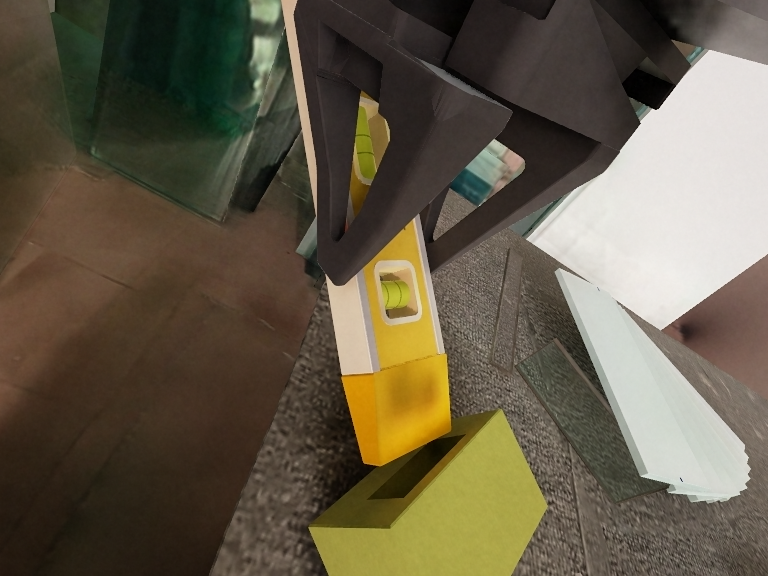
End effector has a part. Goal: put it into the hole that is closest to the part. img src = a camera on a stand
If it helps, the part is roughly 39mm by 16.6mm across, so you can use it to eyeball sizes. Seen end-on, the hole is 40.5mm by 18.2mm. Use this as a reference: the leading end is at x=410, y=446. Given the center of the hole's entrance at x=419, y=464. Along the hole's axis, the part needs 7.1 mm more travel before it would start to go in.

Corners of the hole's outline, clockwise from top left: x=366, y=499, x=431, y=440, x=466, y=434, x=403, y=497
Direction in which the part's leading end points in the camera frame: [0.17, 0.98, -0.09]
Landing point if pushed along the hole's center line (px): x=419, y=465
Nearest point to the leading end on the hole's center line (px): x=410, y=446

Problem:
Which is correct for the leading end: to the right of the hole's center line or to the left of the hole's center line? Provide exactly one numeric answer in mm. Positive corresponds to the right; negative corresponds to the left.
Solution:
-0.1

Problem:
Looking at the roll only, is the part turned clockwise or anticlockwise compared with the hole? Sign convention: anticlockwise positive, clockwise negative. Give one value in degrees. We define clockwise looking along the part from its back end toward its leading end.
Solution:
-3

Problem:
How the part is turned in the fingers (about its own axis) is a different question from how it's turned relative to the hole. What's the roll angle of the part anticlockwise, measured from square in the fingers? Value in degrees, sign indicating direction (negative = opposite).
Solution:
2

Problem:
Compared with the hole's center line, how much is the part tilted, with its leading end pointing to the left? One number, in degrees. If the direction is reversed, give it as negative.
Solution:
15

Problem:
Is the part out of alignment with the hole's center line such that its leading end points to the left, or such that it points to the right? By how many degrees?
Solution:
Left, 15 deg

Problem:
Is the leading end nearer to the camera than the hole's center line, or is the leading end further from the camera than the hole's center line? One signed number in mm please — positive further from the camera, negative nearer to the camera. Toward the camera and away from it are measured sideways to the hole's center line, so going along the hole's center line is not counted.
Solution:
-0.2
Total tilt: 15 deg
